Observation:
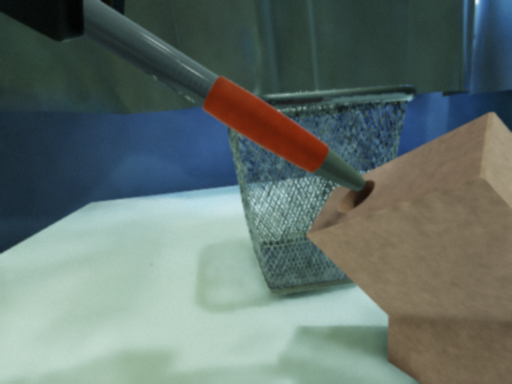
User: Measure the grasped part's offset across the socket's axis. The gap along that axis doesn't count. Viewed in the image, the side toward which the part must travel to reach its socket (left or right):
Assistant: Left
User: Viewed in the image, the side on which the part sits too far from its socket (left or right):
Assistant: Right
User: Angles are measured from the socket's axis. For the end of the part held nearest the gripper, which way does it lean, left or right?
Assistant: left
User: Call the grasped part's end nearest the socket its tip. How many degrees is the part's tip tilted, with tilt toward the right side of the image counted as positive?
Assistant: 13°
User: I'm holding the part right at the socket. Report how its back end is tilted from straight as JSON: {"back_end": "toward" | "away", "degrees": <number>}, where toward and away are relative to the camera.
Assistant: {"back_end": "toward", "degrees": 8}
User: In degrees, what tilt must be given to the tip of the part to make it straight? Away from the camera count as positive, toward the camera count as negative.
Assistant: -8°
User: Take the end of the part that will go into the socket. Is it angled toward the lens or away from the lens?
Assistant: Away from the lens
